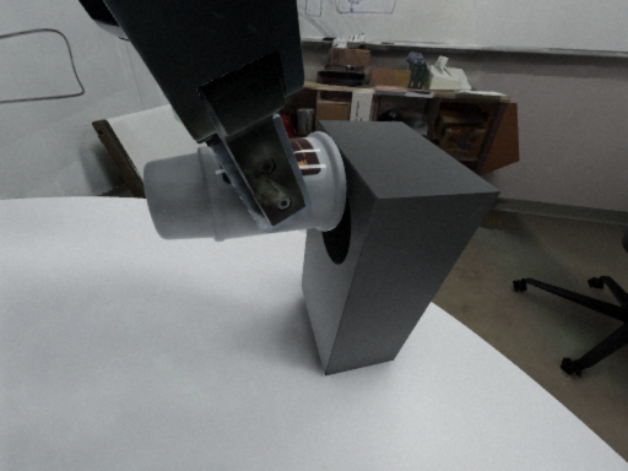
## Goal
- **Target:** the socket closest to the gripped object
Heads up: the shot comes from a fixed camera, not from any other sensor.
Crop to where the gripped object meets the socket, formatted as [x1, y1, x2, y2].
[80, 30, 420, 370]
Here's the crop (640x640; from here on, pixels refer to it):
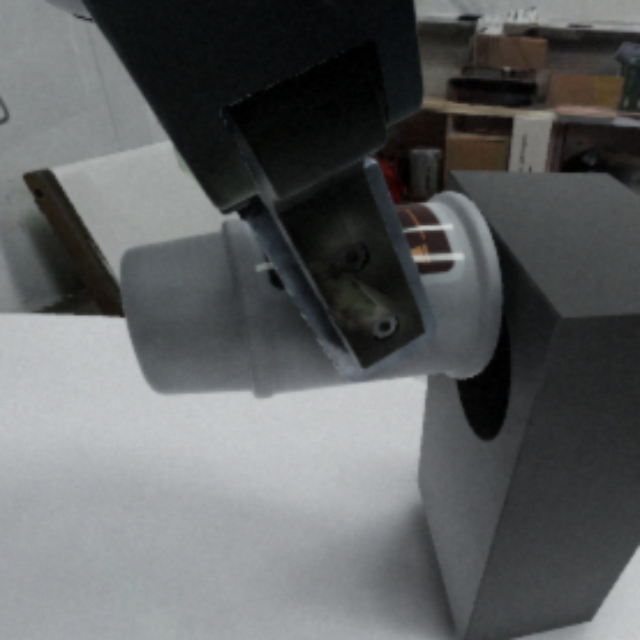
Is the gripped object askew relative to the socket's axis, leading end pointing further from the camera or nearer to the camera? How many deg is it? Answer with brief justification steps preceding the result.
If it were straight, the gripped object would be seen about 73° from end-on
It's seen about 65° from end-on
Its back end leans 73 - 65 = 8° nearer to the camera, so its leading end points further from the camera
So: 8 degrees further
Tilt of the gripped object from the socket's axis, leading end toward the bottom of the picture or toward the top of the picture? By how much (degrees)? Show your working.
Leading end at (458, 288)
50 mm back along its center line: (246, 314)
If it were straight, that would be at (244, 296)
The difference has a component of 19.9 px toward the bottom of the picture
At about 4.65 px/mm, that's 19.9 / 4.65 = 4.3 mm
Its back end leans asin(4.3 / 50) = 5° that way, so its leading end points toward the top of the picture
So: 5 degrees up
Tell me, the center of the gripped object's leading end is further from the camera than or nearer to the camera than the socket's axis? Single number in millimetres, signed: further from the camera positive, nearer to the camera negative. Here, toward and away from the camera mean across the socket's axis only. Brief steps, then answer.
Leading end at (458, 288), socket at (477, 354)
Gap along the axis ≈ 4.8 mm
Pushed straight in, it lands at (476, 287)
Its miss has a component of 3.1 px nearer to the camera
Scale that way ≈ 1.27 px/mm
Offset = 3.1 / 1.27 = 2.4 mm
So: -2.4
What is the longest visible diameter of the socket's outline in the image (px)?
177
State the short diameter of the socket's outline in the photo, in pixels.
57
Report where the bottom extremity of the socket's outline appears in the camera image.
(481, 439)
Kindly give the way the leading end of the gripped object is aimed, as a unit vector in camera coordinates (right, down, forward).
[0.91, -0.19, 0.37]
